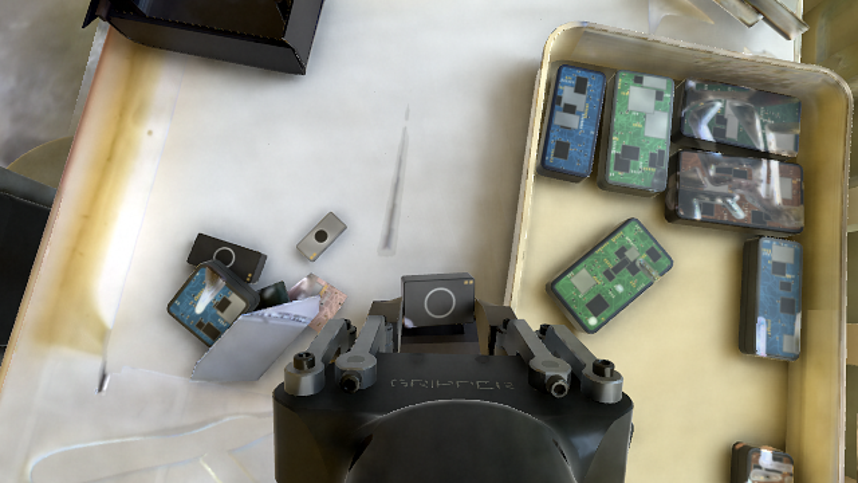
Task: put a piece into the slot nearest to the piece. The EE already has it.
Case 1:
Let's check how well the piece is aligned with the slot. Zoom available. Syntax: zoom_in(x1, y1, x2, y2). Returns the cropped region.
zoom_in(340, 190, 520, 370)
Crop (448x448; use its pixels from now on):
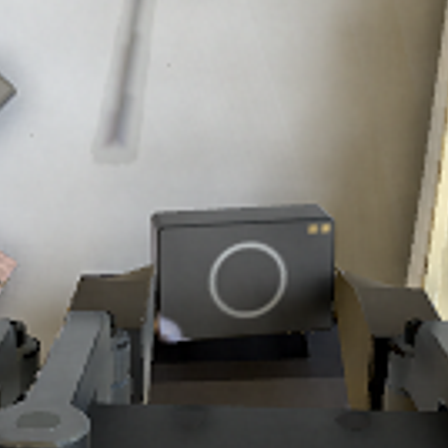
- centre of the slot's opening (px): (218,348)
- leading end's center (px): (241,327)
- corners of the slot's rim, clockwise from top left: (131,338), (305,333), (310,358), (127,364)
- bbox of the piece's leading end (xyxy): [150, 312, 334, 344]
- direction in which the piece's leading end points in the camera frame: [0.00, 0.98, 0.20]
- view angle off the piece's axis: 69 degrees
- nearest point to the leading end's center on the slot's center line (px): (218,327)
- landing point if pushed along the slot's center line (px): (242,349)
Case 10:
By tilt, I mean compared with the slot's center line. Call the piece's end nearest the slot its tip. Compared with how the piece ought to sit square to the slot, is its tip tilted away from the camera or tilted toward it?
Toward it
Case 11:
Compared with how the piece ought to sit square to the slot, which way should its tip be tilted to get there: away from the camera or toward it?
Away from the camera
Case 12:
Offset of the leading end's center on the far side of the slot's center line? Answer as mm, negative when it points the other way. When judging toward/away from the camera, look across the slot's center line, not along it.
-1
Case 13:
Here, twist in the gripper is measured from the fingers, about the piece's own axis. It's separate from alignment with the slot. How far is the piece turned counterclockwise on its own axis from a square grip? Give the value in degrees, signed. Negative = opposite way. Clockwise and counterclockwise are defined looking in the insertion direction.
11
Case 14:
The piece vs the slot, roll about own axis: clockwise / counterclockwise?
counterclockwise
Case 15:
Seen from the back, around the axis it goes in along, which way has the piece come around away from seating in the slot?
Counterclockwise
